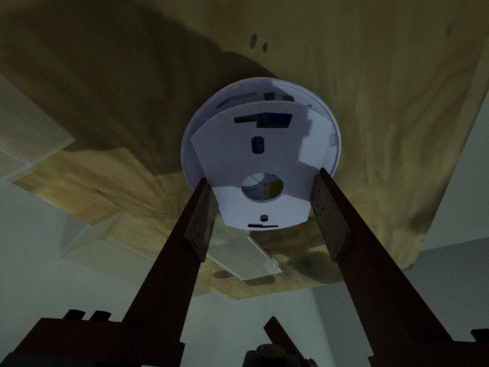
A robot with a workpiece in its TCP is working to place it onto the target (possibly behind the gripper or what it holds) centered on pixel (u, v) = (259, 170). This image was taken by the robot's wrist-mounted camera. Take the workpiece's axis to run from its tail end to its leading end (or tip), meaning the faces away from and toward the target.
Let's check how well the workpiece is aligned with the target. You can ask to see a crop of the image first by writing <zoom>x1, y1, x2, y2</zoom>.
<zoom>130, 10, 430, 310</zoom>
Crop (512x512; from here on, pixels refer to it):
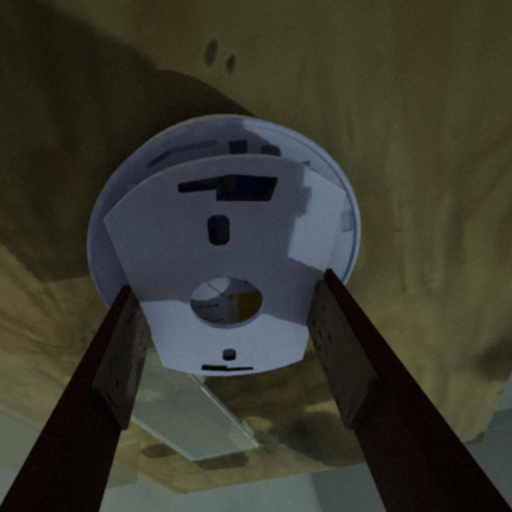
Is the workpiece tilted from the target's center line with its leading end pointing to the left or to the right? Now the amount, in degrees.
Right, 4 degrees
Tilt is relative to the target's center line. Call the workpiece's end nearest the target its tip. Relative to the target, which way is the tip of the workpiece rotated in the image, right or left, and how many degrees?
Right, 4 degrees
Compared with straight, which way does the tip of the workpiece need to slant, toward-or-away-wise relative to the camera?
Away from the camera
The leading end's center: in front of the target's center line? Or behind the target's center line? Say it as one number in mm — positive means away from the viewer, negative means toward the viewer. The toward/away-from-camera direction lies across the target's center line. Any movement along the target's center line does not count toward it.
4.1
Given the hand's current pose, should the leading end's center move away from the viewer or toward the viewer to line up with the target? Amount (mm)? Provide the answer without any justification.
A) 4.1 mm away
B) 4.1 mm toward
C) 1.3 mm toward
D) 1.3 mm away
B
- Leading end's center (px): (224, 301)
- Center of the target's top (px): (221, 272)
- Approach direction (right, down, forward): [-0.01, -0.63, 0.78]
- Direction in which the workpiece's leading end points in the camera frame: [0.05, -0.70, 0.71]
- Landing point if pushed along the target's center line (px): (221, 281)
